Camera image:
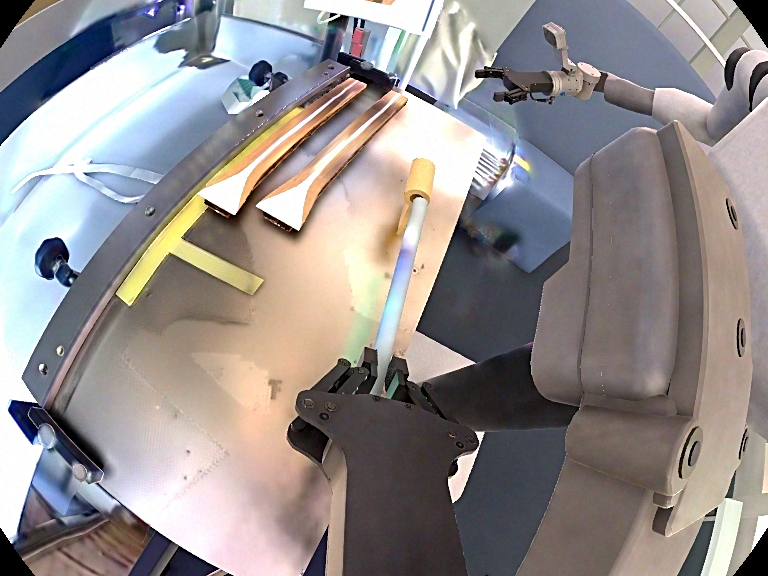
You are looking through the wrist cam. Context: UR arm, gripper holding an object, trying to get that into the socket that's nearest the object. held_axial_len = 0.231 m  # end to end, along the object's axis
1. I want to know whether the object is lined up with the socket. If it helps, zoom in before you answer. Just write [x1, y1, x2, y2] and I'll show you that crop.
[360, 150, 460, 250]
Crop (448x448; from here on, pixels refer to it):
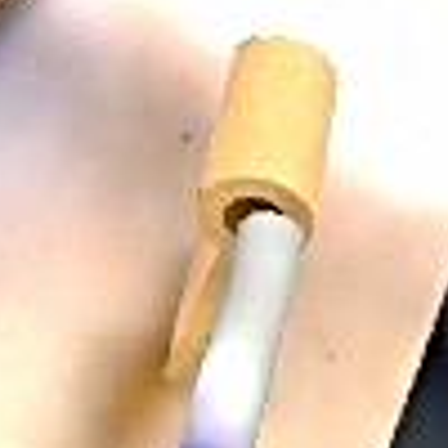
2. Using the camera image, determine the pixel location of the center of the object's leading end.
(271, 235)
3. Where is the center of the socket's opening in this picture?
(254, 220)
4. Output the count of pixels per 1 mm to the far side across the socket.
3.4
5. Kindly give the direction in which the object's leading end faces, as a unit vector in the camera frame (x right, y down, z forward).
[0.24, -0.86, 0.45]
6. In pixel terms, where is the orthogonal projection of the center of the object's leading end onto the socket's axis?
(245, 261)
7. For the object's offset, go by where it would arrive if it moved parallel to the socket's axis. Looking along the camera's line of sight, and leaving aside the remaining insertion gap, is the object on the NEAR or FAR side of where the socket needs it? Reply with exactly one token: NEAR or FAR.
NEAR
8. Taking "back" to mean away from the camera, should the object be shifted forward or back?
back
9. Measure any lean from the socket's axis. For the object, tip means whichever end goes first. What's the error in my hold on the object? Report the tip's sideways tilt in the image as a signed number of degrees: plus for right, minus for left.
2°
